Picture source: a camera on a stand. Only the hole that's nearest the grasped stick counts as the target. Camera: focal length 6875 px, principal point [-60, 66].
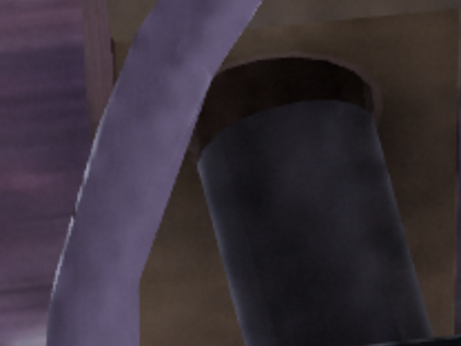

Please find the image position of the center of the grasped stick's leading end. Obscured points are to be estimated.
[286, 147]
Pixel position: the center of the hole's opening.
[276, 115]
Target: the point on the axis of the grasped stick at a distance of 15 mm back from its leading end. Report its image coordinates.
[315, 249]
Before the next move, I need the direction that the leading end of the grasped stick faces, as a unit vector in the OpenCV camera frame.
[-0.22, -0.85, 0.48]
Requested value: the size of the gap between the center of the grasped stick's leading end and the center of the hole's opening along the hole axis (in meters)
0.0062
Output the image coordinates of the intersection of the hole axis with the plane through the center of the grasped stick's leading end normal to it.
[282, 154]
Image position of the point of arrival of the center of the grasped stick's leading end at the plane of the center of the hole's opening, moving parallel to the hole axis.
[280, 107]
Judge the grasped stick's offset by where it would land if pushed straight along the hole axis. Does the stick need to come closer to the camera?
No.
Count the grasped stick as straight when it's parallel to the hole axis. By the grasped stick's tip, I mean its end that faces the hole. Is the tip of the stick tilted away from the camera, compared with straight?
No
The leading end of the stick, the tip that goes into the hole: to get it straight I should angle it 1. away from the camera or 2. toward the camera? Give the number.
1
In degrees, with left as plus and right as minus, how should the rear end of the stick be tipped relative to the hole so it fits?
+7°
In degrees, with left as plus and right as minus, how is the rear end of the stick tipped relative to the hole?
-7°
